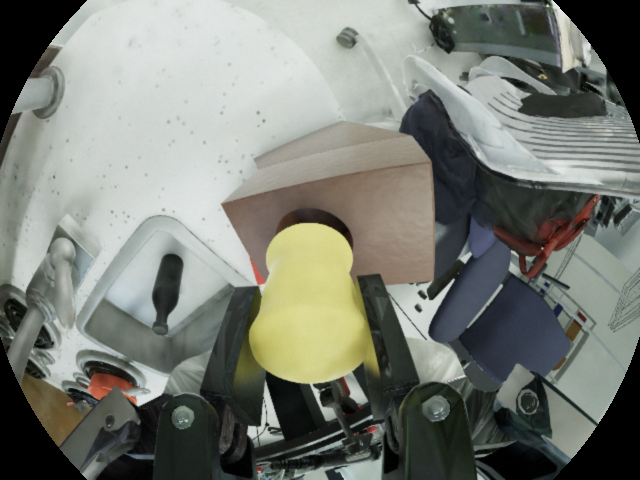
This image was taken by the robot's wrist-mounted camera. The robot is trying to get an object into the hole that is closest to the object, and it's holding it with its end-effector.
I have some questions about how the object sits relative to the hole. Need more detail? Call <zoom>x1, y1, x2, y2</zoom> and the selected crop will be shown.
<zoom>180, 160, 470, 450</zoom>
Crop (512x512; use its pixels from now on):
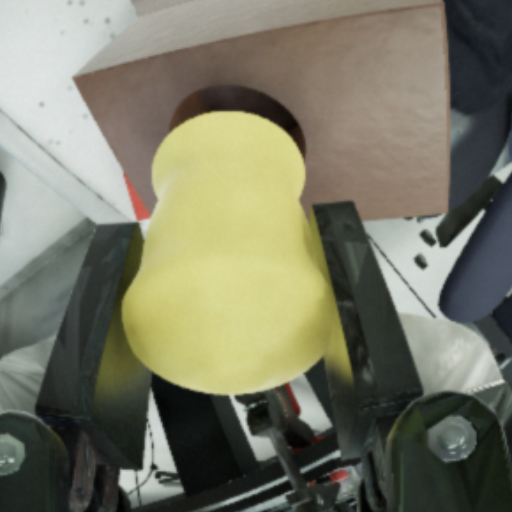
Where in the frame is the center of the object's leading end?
(228, 179)
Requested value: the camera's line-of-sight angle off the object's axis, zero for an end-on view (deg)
35°
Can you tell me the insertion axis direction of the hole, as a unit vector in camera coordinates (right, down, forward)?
[0.20, -0.60, 0.77]
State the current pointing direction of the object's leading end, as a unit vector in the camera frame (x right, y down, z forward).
[-0.04, -0.49, 0.87]
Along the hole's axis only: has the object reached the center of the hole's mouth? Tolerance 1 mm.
no
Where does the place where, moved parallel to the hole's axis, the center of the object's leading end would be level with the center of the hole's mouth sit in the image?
(244, 133)
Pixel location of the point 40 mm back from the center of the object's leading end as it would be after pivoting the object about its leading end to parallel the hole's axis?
(172, 342)
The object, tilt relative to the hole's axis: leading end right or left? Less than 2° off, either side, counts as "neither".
left
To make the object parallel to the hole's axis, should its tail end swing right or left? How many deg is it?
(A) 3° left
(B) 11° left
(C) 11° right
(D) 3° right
B
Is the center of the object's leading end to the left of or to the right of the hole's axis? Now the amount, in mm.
right, 1.0 mm
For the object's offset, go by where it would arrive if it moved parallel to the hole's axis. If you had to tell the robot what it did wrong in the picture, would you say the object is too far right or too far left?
I'd say it's too far right.
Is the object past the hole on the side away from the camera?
No
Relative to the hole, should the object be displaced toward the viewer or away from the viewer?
Away from the viewer
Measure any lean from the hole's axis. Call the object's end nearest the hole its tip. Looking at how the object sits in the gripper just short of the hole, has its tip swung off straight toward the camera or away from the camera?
Its tip has swung 12° away from the camera.
